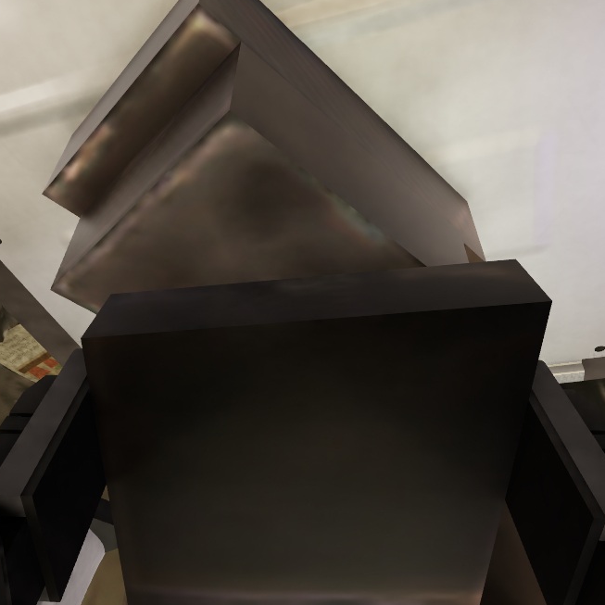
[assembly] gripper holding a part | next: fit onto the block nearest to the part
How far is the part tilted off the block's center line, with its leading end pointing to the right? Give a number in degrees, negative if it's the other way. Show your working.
Leading end at [303, 450]
10 mm back along its center line: [303, 486]
If it were straight, that would be at [303, 498]
The difference has a component of 0.6 px to the left
At about 5.14 px/mm, that's 0.6 / 5.14 = 0.1 mm
Its back end leans asin(0.1 / 10) = 1° that way, so its leading end points to the right
=> +1
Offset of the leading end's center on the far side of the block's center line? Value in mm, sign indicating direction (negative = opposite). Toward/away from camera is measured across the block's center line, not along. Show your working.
Leading end at [303, 450], block at [272, 306]
Gap along the axis ≈ 41.1 mm
Pushed straight on, it lands at [303, 301]
Its miss has a component of 5.6 px nearer to the camera
Scale that way ≈ 2.49 px/mm
Offset = 5.6 / 2.49 = 2.2 mm
=> -2.2
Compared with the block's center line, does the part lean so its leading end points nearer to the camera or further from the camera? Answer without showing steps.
Further
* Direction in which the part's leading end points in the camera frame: [0.06, -0.41, 0.91]
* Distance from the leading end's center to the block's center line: 8.4 mm
